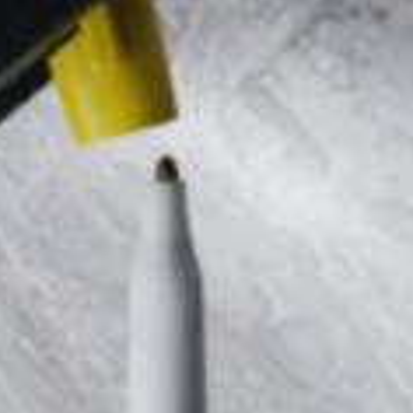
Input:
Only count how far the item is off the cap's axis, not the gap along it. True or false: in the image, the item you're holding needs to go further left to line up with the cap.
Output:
True
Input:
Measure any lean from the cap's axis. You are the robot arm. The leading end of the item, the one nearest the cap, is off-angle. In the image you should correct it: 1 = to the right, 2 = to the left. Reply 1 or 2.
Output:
2
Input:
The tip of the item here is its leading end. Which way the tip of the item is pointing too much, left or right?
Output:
It points too much to the right.
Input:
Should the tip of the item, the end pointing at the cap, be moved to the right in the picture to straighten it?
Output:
No
